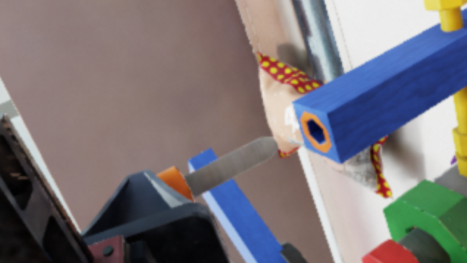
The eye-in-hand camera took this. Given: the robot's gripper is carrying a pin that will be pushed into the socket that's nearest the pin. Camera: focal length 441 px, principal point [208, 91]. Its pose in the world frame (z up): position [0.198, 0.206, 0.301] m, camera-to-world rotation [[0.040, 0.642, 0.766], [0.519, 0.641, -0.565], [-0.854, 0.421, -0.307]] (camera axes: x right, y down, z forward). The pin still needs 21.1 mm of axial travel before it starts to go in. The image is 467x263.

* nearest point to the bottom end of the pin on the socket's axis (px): [278, 153]
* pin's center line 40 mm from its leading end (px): [194, 184]
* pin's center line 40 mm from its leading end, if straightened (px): [197, 187]
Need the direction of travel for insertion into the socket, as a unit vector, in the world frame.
[0.00, 0.00, -1.00]
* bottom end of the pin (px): [274, 143]
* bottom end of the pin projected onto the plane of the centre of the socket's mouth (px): [311, 122]
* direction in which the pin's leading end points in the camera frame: [0.88, -0.40, 0.27]
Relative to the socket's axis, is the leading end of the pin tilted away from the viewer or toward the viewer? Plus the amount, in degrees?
toward, 2°
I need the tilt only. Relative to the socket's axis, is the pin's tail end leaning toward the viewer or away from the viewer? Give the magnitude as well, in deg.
away, 2°
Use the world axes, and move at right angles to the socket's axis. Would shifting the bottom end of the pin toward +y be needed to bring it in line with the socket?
yes
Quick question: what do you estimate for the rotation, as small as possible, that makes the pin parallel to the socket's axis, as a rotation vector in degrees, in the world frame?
[-3, -1, 0]
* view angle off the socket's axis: 63°
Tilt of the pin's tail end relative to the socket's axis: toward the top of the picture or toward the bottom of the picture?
up
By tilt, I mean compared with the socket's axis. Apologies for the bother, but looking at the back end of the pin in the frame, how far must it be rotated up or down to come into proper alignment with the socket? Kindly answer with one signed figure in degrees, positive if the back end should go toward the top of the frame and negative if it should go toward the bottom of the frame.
-2°
